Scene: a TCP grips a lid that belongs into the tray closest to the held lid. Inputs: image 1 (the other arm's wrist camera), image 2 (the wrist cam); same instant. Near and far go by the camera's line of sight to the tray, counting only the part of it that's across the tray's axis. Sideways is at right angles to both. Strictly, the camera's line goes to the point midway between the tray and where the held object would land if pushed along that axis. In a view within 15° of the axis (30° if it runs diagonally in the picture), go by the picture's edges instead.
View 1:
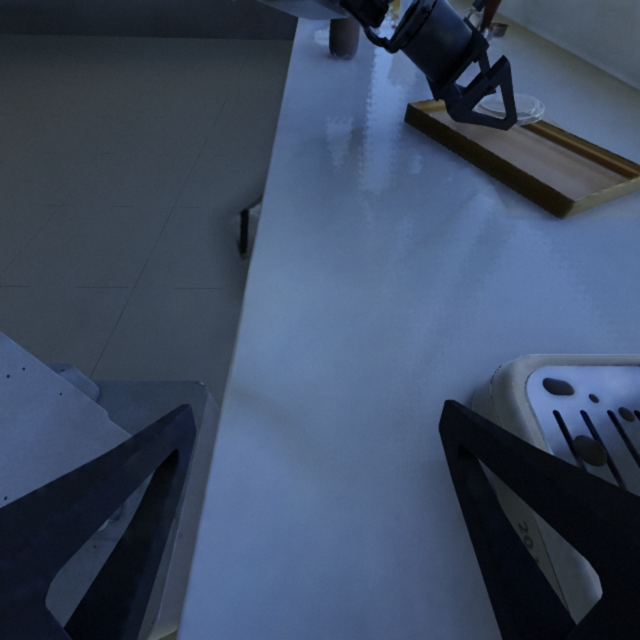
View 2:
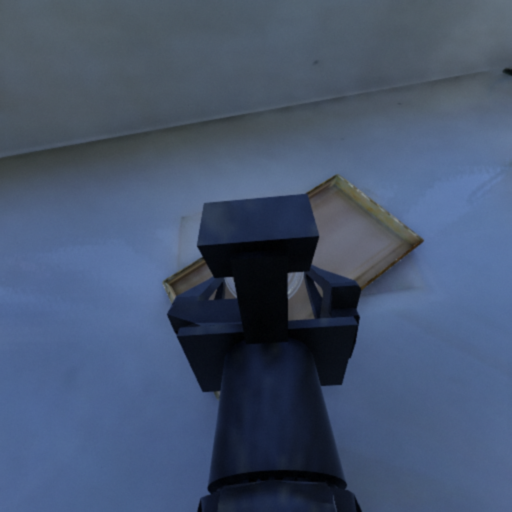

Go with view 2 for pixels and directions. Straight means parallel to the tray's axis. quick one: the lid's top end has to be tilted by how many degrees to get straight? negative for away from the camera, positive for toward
-6°

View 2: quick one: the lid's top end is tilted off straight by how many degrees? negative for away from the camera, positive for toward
+6°

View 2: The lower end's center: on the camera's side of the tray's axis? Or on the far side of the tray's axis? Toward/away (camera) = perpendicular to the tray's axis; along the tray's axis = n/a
Camera's side

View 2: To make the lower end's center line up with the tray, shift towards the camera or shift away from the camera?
Away
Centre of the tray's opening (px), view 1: [514, 134]
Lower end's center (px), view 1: [505, 111]
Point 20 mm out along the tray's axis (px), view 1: [523, 116]
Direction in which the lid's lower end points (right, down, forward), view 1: [0.09, 0.62, 0.78]
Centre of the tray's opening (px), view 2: [292, 261]
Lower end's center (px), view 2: [263, 266]
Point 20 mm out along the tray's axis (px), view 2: [293, 253]
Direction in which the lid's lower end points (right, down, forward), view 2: [0.08, 0.33, 0.94]
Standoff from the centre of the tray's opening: 13.4 mm
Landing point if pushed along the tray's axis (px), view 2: [263, 270]
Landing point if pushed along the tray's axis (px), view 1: [501, 123]

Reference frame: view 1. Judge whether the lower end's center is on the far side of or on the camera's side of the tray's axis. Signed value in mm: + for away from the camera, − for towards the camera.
+27.5

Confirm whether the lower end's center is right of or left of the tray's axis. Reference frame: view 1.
Left

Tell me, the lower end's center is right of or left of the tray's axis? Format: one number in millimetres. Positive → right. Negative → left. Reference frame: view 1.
-21.7
